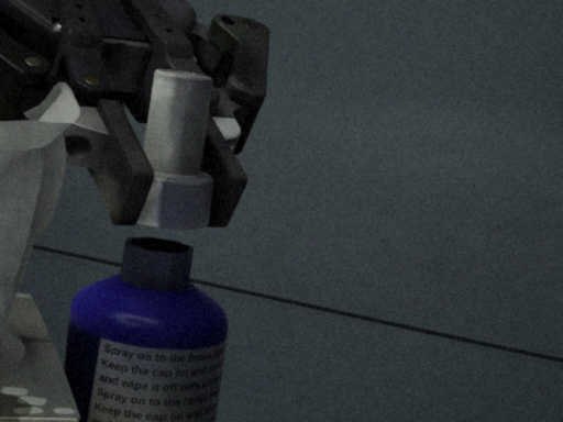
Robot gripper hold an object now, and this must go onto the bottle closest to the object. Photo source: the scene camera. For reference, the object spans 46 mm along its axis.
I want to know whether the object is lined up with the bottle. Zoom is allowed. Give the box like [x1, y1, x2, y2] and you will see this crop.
[40, 70, 350, 380]
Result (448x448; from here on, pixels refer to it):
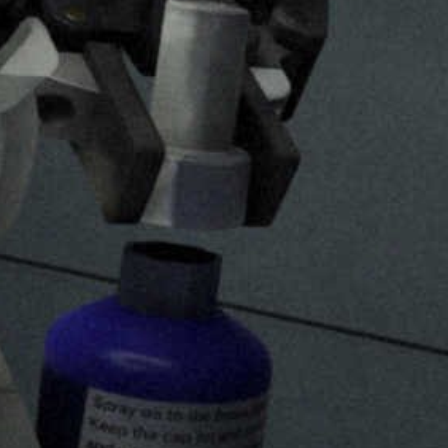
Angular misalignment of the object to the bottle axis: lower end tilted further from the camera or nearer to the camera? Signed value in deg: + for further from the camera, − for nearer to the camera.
+2.3
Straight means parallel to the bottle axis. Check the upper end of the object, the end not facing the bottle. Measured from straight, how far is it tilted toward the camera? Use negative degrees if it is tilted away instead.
2.3°
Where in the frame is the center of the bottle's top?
(173, 252)
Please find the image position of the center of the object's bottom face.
(179, 213)
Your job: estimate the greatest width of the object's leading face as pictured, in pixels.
131 px
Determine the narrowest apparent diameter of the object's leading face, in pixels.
29 px
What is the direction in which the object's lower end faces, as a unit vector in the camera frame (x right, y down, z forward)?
[-0.16, 0.97, 0.20]
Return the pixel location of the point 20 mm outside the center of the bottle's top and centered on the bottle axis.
(186, 164)
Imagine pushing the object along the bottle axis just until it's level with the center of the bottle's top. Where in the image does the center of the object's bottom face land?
(174, 252)
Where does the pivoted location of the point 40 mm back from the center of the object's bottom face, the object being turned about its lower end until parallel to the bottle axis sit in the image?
(205, 33)
